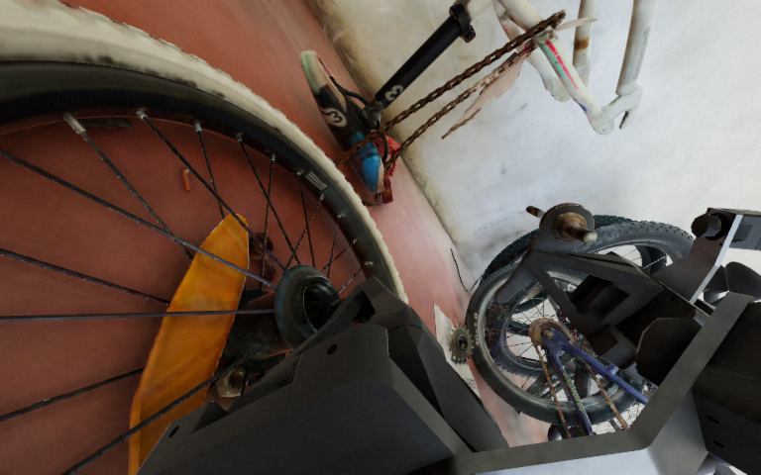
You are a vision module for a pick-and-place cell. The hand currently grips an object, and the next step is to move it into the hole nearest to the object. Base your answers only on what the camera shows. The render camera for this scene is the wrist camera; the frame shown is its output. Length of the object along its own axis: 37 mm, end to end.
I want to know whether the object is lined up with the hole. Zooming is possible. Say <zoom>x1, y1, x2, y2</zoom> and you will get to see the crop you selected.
<zoom>270, 250, 410, 390</zoom>
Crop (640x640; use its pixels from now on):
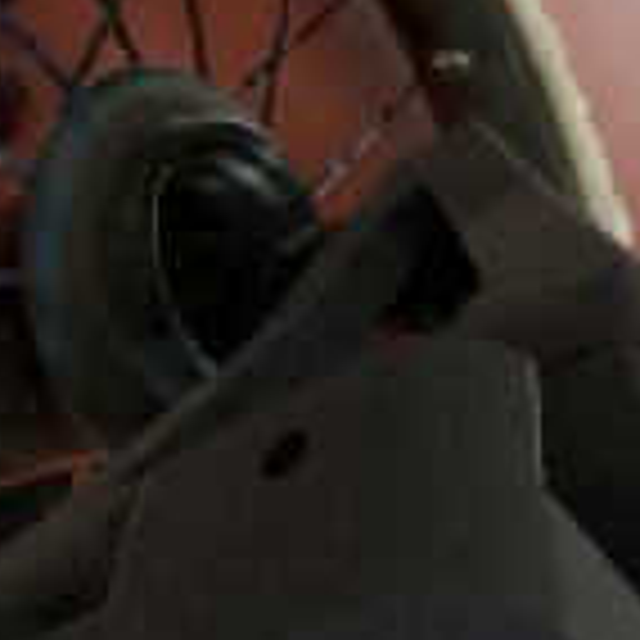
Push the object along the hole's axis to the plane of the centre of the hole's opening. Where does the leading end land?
(292, 326)
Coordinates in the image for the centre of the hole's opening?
(250, 249)
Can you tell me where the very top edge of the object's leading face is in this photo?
(292, 236)
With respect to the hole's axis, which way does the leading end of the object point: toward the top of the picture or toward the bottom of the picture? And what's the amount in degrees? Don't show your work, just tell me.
Up, 3°
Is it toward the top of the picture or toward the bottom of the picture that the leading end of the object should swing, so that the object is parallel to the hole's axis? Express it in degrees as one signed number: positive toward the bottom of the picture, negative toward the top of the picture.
3
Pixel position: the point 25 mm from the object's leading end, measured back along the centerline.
(455, 284)
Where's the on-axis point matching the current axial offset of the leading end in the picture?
(272, 242)
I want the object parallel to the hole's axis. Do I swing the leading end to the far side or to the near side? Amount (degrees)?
Near side, 9°
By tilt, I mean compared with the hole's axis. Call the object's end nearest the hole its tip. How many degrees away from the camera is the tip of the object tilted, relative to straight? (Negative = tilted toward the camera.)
9°
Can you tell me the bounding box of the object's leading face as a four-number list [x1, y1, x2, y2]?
[249, 234, 372, 409]
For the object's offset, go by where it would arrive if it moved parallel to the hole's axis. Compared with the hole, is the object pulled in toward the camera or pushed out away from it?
Pushed out
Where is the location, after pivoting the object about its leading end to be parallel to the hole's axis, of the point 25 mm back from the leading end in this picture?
(469, 268)
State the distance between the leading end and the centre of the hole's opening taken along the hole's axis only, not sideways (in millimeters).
3.8 mm
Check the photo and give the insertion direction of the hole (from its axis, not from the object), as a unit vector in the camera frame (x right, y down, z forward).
[-0.85, 0.38, 0.37]
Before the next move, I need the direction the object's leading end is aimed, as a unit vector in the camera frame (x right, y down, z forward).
[-0.79, 0.34, 0.52]
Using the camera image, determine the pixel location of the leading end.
(314, 319)
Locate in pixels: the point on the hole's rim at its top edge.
(216, 127)
